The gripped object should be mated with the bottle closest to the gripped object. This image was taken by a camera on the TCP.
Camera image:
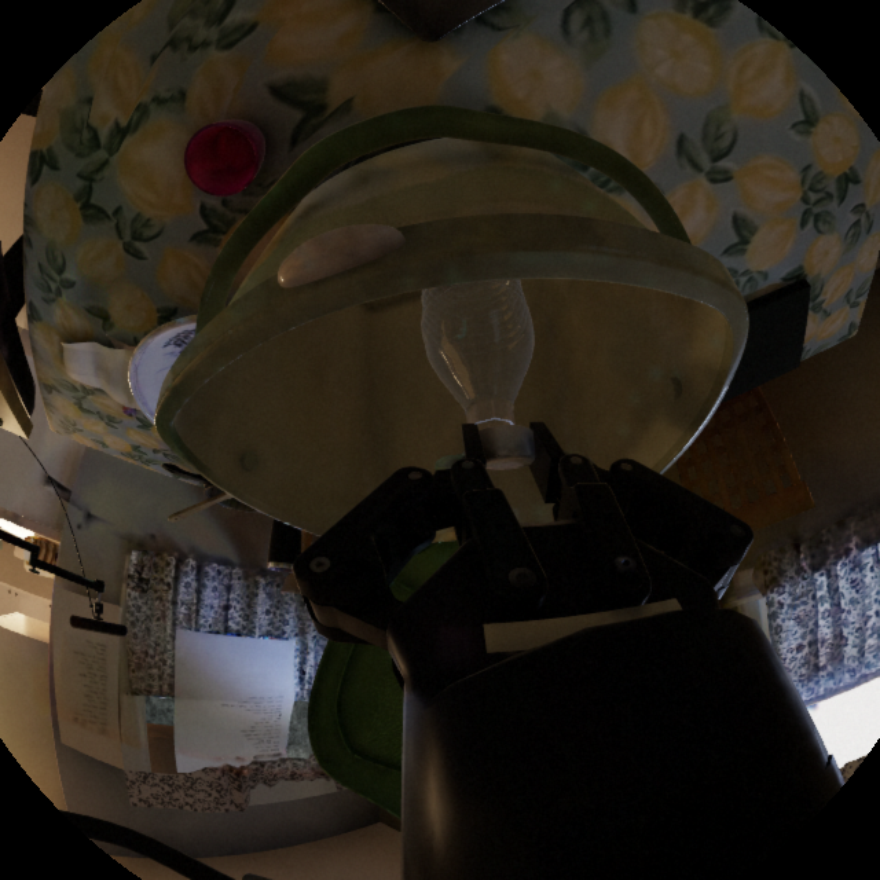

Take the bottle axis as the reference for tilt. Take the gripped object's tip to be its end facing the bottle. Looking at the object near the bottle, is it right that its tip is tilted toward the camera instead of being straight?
Yes
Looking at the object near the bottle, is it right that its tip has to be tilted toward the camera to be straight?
No
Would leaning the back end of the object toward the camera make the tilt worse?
No
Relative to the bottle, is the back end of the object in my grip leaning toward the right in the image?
No
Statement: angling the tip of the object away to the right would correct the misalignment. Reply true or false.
false
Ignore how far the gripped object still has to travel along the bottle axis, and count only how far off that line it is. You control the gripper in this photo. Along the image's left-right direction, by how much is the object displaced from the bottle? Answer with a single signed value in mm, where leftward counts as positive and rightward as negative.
-5 mm
